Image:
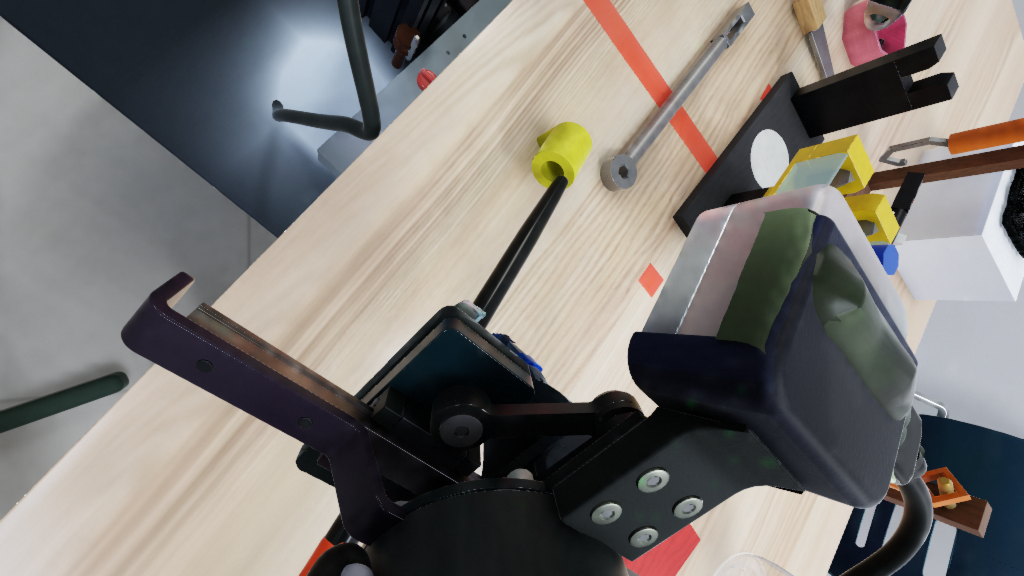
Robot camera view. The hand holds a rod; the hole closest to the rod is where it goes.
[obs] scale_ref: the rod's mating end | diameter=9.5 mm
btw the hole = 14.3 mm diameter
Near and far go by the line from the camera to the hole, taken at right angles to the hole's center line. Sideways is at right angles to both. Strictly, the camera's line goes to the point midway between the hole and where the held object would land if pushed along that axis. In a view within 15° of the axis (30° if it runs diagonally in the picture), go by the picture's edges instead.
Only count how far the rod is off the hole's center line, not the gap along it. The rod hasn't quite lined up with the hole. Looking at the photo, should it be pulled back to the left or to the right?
It should be pulled back to the left.

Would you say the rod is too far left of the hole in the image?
No

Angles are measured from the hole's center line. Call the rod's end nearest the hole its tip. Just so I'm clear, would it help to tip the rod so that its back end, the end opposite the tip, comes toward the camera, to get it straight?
Yes

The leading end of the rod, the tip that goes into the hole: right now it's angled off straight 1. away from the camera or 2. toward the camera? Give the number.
2

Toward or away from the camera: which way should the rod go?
Away from the camera
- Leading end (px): (562,178)
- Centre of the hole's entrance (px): (552,171)
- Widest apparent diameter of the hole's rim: 25 px
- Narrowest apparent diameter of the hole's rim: 19 px
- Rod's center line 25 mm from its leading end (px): (544,209)
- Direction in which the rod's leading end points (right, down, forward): [0.45, -0.77, 0.45]
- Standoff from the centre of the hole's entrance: 5.0 mm
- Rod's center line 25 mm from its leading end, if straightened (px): (546,206)
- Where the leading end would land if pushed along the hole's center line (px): (566,173)
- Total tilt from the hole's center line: 5 degrees
